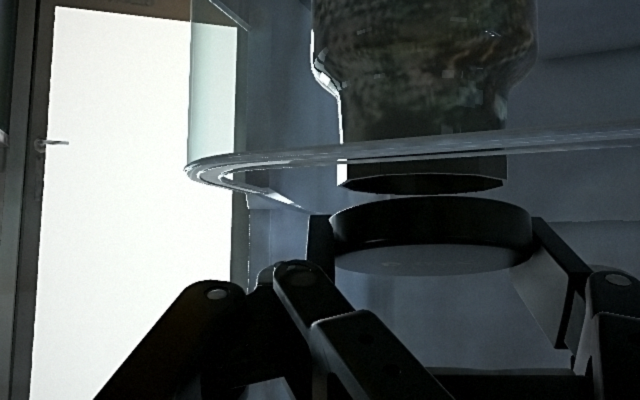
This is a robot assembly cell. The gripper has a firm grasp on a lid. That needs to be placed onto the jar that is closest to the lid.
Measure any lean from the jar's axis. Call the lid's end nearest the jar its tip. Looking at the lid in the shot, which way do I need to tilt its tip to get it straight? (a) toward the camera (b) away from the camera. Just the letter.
a
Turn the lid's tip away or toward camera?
toward
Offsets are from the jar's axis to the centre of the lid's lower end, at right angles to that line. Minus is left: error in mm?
1 mm
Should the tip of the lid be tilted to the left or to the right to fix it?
The tip should be tilted to the right.
